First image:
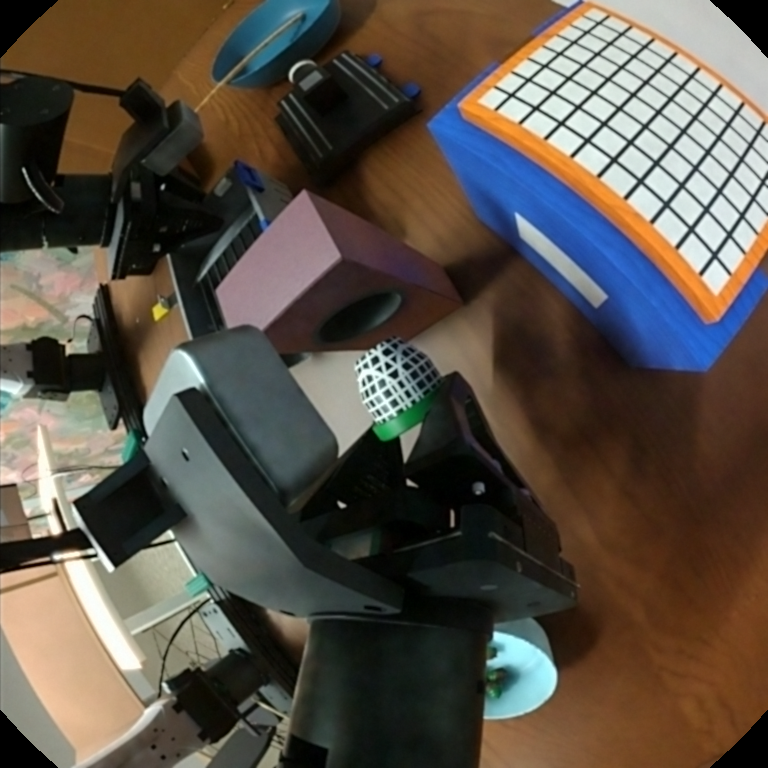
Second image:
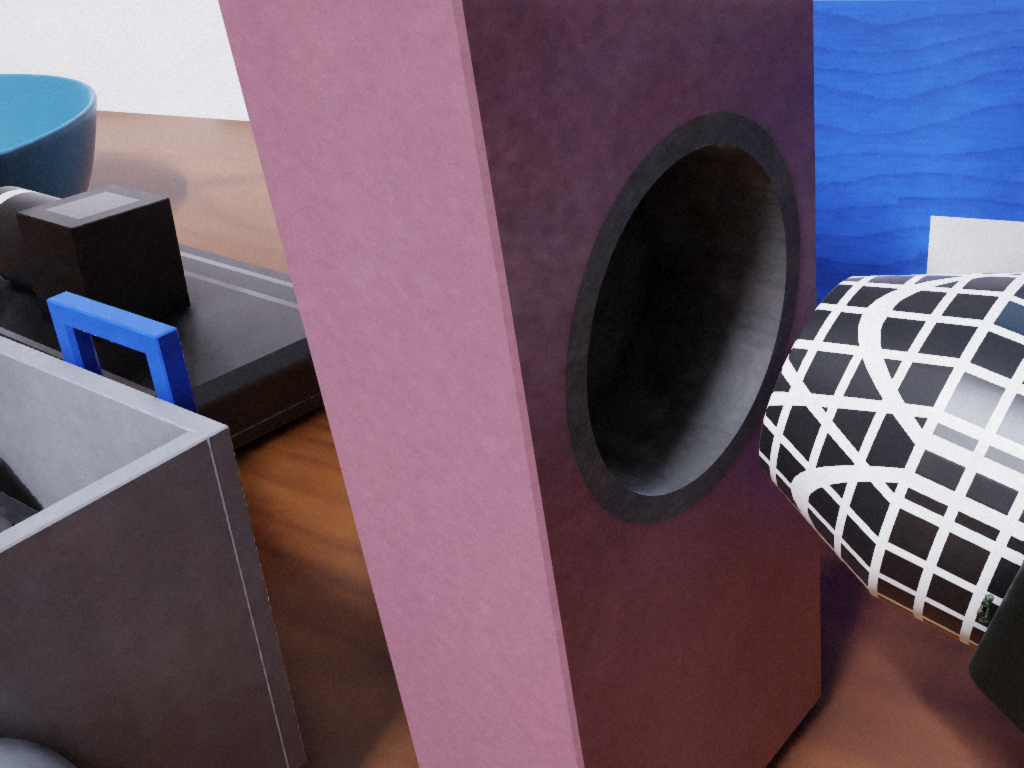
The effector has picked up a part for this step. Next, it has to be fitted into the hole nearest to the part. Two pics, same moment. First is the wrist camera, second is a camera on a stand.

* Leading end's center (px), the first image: (374,349)
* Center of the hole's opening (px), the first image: (360,319)
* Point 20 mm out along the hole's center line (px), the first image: (378,354)
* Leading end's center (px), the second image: (811,375)
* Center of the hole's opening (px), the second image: (696,325)
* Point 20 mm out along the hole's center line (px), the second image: (845,361)
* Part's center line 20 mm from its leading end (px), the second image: (979,449)
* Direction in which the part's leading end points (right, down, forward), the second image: [-0.79, -0.40, 0.46]
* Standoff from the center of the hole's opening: 16.6 mm
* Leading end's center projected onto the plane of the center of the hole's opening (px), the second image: (690,344)
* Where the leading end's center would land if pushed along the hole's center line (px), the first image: (360,321)
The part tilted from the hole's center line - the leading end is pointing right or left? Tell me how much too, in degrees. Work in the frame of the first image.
Left, 8°
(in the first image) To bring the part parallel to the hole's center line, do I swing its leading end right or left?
Right
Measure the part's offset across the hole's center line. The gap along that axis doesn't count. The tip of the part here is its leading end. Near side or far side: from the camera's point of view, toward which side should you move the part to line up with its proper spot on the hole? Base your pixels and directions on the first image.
Near side
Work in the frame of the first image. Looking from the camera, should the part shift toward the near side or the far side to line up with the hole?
Near side
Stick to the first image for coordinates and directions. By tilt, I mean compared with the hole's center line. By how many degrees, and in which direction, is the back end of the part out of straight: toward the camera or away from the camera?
10°, away from the camera
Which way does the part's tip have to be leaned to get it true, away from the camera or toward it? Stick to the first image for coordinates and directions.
Away
